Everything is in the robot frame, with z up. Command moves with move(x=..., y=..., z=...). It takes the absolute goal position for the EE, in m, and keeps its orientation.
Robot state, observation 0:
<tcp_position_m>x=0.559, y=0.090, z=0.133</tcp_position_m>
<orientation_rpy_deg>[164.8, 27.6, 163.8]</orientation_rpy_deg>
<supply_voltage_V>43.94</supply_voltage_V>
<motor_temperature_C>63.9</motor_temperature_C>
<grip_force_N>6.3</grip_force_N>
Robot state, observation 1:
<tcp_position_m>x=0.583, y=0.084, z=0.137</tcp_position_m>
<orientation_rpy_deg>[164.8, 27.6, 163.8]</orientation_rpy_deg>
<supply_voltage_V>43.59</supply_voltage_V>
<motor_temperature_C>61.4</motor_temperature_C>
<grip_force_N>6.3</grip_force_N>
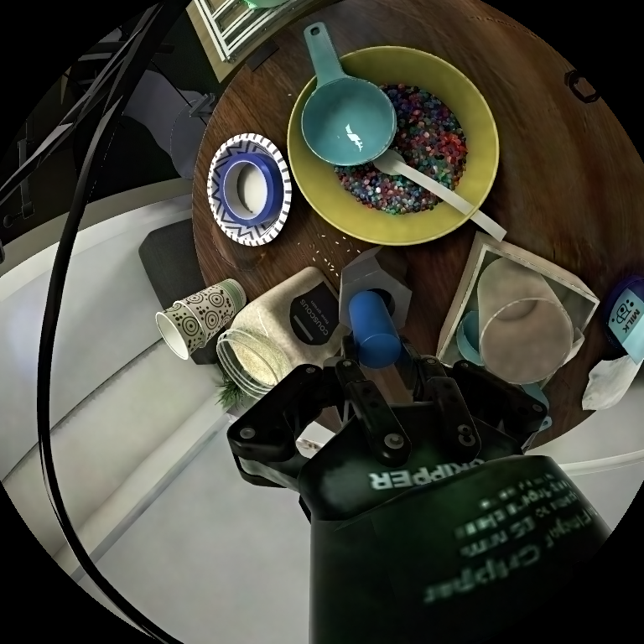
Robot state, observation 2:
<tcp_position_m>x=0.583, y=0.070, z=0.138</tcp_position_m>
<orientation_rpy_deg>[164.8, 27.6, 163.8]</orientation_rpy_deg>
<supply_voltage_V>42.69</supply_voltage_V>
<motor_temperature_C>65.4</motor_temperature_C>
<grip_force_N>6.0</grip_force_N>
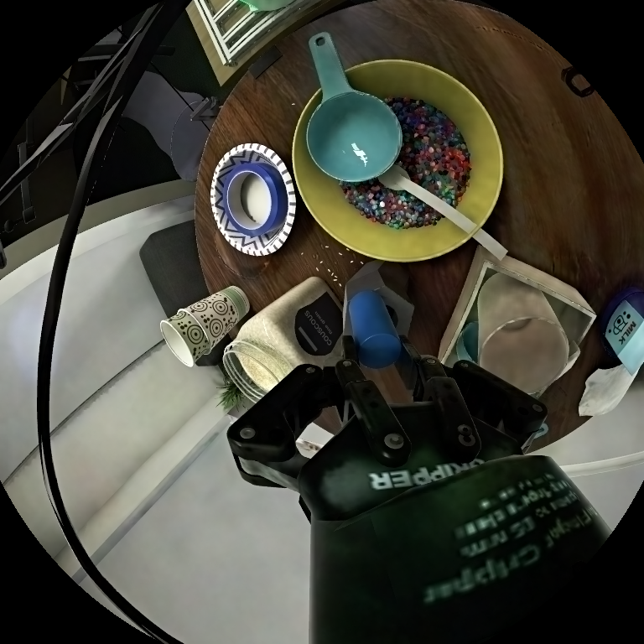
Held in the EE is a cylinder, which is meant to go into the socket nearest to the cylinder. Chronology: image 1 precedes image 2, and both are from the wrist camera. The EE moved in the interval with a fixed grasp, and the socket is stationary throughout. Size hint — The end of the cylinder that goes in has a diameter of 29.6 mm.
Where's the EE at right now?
x=0.583, y=0.070, z=0.138

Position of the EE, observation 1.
x=0.583, y=0.084, z=0.137

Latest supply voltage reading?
42.69 V
